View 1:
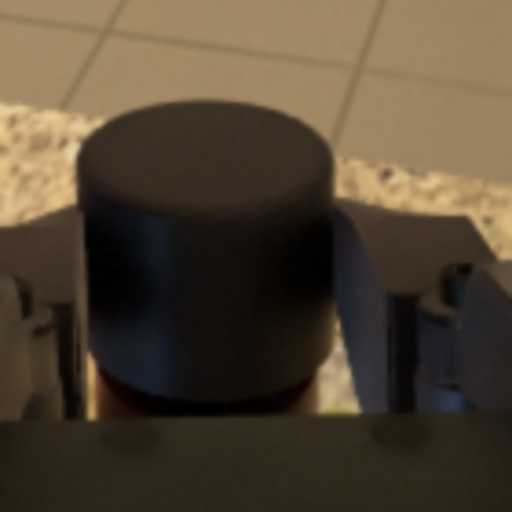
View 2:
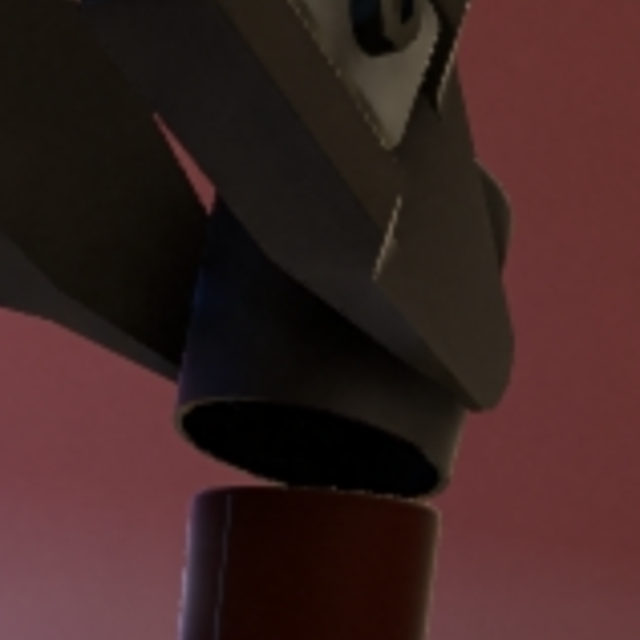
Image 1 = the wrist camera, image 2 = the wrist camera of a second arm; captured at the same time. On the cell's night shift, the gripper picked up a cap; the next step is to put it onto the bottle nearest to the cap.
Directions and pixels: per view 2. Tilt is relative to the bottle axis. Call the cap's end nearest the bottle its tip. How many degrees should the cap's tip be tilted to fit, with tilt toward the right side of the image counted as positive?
8°
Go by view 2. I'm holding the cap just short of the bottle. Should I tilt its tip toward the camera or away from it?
Away from the camera.
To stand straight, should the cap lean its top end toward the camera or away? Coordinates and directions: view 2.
toward
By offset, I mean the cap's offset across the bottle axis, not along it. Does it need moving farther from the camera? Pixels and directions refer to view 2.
Yes.
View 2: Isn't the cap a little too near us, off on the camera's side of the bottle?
Yes
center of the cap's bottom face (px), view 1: (208, 328)
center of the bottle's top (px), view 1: (205, 342)
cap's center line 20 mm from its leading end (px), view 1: (204, 180)
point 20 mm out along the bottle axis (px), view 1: (202, 216)
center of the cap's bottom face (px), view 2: (310, 454)
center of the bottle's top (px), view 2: (316, 501)
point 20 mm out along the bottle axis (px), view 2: (339, 277)
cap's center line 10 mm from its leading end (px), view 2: (334, 347)
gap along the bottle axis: 0.0042 m
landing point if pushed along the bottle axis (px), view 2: (305, 499)
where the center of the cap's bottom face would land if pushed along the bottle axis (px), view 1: (208, 354)
